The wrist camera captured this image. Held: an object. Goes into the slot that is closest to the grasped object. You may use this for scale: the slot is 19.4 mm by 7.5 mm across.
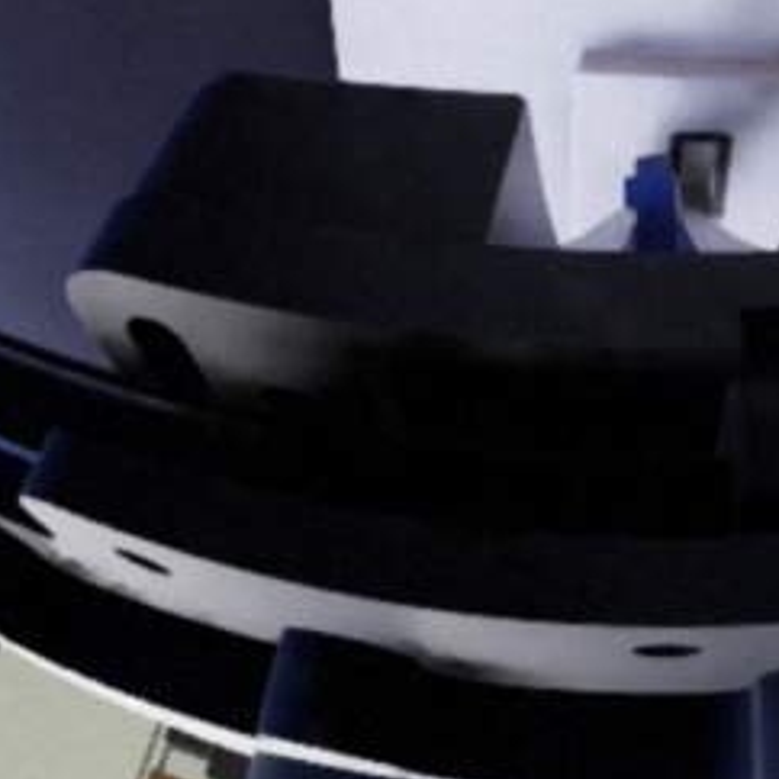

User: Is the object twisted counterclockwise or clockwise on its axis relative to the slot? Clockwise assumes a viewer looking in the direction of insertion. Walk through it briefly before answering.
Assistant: Across its leading end, its midline runs from [643, 195] to [675, 191]
Matched to the slot, that would run from [642, 192] to [675, 194]
So it's rolled about 12° counterclockwise
Final answer: Counterclockwise

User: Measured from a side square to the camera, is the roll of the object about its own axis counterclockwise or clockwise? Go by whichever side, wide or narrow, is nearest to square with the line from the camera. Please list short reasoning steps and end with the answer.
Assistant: Across its leading end, its midline runs from [643, 195] to [675, 191]
Square to the camera, that would run from [642, 193] to [675, 193]
So it's rolled about 10° counterclockwise
Final answer: Counterclockwise

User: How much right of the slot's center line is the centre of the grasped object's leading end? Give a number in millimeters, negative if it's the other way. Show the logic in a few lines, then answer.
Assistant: Leading end at [659, 193], slot at [697, 180]
Gap along the axis ≈ 4.7 mm
Pushed straight in, it lands at [659, 178]
Its miss has a component of 37.8 px left
Scale that way ≈ 5.0 px/mm
Offset = 37.8 / 5.0 = 7.6 mm
Final answer: -7.6

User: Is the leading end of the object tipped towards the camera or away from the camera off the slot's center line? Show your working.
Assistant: If it were straight, the object would be seen about 40° from end-on
It's seen about 33° from end-on
Its tail end leans 40 - 33 = 7° towards the camera, so its leading end points away from the camera
Final answer: Away

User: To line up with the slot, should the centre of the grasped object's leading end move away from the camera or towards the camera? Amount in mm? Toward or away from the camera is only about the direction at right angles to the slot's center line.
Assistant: Away, 0.5 mm

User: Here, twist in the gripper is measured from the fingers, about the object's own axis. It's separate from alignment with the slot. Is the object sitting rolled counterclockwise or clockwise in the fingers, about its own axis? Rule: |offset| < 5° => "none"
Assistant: Counterclockwise

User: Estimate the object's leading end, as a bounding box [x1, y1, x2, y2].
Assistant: [635, 152, 681, 232]

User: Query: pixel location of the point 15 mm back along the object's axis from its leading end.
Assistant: [658, 236]

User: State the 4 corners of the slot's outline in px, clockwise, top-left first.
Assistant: [682, 141], [720, 143], [711, 215], [675, 214]

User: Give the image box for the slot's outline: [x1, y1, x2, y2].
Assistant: [675, 141, 720, 215]
